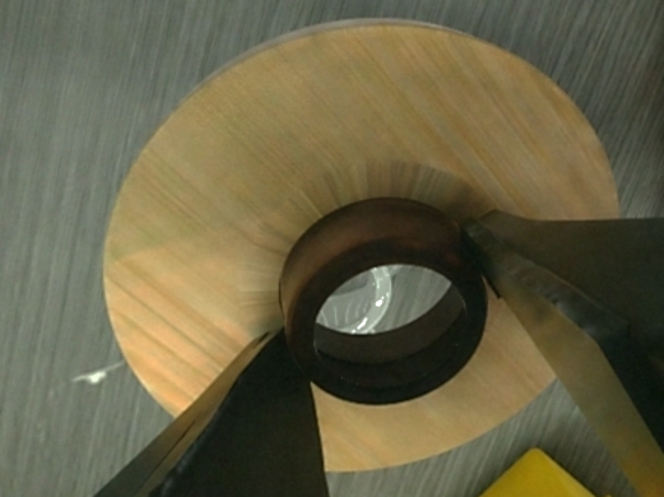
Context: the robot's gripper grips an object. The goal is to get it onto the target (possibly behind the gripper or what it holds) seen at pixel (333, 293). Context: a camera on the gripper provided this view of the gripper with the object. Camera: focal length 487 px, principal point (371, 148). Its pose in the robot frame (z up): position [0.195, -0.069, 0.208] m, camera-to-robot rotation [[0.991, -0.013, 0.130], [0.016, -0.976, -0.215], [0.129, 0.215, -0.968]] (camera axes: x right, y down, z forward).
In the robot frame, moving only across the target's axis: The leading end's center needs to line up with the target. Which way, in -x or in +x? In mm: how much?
-x, 9.5 mm

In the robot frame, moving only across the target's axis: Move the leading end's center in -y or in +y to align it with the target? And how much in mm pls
-y, 15.5 mm

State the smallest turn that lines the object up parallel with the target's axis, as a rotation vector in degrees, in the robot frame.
[-8, -1, 0]

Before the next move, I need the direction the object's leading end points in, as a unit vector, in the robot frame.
[-0.02, 0.13, -0.99]

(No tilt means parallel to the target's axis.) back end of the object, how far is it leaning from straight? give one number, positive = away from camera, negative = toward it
+8°

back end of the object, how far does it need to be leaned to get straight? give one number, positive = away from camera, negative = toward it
-8°

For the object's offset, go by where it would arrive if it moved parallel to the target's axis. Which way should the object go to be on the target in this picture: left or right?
left

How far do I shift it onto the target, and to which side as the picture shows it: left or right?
12.1 mm to the left

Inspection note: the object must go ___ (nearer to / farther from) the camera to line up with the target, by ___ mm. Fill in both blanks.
Farther from, 13.6 mm

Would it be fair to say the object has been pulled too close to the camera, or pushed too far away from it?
pulled
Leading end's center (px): (372, 258)
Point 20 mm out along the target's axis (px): (338, 334)
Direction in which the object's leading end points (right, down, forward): [-0.15, -0.34, 0.93]
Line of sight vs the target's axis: 29 deg
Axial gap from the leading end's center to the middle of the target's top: 11.1 mm
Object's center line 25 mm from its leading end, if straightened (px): (388, 310)
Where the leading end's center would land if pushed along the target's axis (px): (367, 241)
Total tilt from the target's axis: 8 deg
